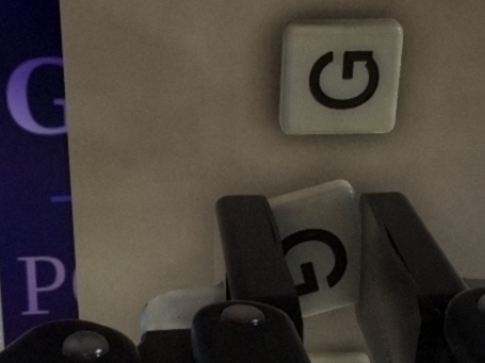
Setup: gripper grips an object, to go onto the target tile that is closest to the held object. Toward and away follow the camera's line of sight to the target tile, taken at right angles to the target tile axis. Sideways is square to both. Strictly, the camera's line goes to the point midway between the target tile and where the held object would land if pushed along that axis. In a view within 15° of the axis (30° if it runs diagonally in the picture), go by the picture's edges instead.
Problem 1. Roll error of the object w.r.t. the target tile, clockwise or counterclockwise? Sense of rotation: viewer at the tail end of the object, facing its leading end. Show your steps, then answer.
Across its leading end, its midline runs from [243, 264] to [361, 232]
Matched to the target tile, that would run from [241, 249] to [362, 246]
So it's rolled about 15° counterclockwise
Answer: counterclockwise
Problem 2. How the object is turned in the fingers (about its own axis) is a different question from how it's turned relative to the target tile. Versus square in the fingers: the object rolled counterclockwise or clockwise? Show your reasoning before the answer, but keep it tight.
Across its leading end, its midline runs from [243, 264] to [361, 232]
Square in the fingers, that would run from [241, 250] to [362, 246]
So it's rolled about 14° counterclockwise
Answer: counterclockwise
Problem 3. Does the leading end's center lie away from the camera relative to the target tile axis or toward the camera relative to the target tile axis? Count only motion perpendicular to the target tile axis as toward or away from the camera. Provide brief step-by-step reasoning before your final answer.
Leading end at [302, 248], target tile at [342, 82]
Gap along the axis ≈ 18.9 mm
Pushed straight on, it lands at [287, 194]
Its miss has a component of 87.2 px away from the camera
Scale that way ≈ 5.32 px/mm
Offset = 87.2 / 5.32 = 16.4 mm
Answer: away
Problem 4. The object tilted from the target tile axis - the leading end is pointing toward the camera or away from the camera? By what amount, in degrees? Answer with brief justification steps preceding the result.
If it were straight, the object would be seen about 31° from end-on
It's seen about 22° from end-on
Its tail end leans 31 - 22 = 9° toward the camera, so its leading end points away from the camera
Answer: away, 9°
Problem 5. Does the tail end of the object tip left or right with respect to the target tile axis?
right
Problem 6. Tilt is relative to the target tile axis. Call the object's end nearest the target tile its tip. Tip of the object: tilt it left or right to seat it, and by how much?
Right by 5°
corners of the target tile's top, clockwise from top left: [285, 27], [406, 25], [395, 135], [280, 137]
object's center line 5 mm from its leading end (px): [307, 259]
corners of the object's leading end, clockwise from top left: [228, 209], [347, 175], [374, 286], [258, 318]
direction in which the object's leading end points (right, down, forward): [-0.03, -0.30, 0.95]
